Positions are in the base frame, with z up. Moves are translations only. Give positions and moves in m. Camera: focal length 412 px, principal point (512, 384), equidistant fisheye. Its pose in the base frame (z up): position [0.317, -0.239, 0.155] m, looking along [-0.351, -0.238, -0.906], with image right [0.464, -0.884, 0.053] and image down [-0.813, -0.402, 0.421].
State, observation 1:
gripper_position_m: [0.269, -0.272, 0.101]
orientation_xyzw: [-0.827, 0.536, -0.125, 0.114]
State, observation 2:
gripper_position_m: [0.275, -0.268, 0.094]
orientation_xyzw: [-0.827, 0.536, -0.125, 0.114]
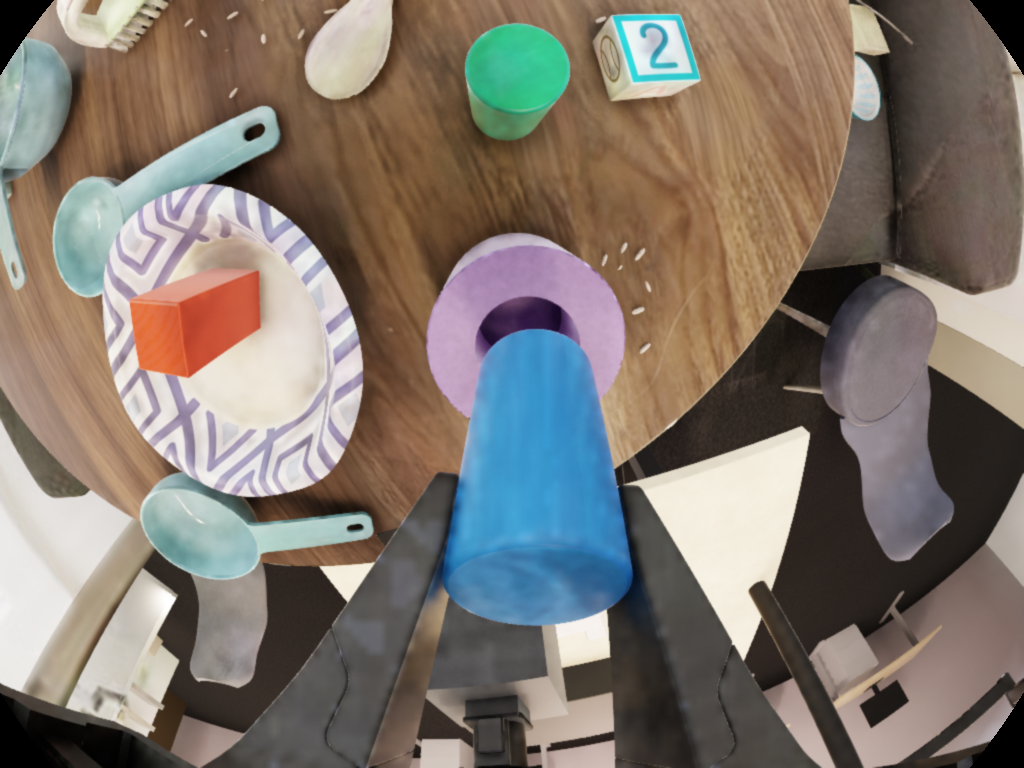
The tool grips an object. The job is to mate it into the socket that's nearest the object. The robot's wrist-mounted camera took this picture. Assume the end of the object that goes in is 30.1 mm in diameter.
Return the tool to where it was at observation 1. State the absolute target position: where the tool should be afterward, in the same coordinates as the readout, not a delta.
[0.269, -0.272, 0.101]
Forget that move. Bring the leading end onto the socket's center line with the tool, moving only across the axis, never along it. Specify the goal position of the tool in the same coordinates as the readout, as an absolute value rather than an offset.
[0.275, -0.268, 0.094]
